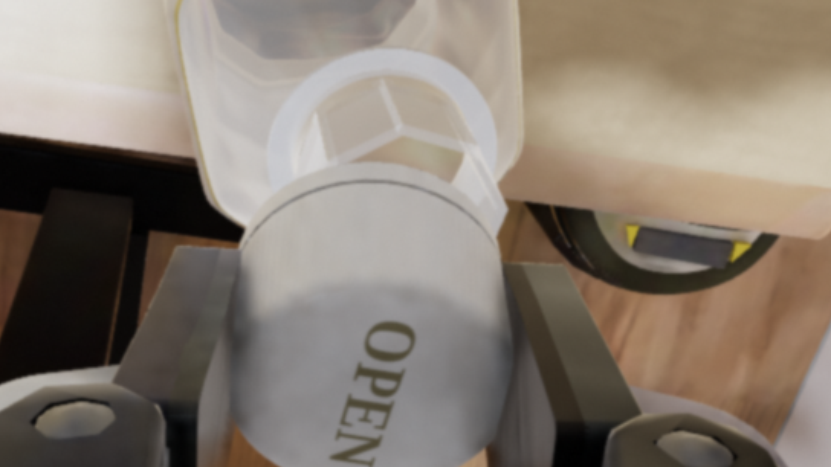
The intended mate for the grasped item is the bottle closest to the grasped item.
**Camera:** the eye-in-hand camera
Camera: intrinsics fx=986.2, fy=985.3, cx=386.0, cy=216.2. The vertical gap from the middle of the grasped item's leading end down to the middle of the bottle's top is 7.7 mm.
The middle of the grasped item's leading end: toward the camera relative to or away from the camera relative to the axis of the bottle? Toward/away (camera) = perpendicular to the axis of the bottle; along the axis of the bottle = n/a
away

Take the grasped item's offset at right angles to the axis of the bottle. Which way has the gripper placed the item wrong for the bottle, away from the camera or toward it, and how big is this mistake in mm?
Away from the camera, 1 mm.

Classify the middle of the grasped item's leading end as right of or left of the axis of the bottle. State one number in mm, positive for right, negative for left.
-6

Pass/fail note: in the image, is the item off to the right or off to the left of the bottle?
Off to the left

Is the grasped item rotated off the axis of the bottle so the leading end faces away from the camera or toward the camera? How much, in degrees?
4° toward

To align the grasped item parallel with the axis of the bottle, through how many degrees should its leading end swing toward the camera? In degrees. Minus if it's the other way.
-4

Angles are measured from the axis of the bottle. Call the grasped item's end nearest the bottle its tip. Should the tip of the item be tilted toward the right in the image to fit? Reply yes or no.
no

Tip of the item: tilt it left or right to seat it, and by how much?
Left by 8°
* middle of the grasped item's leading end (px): (368, 273)
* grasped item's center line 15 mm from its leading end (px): (369, 358)
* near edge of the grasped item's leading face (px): (331, 163)
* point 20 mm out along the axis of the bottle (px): (435, 305)
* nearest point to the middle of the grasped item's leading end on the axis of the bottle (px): (416, 250)
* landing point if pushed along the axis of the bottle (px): (360, 243)
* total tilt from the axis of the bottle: 9°
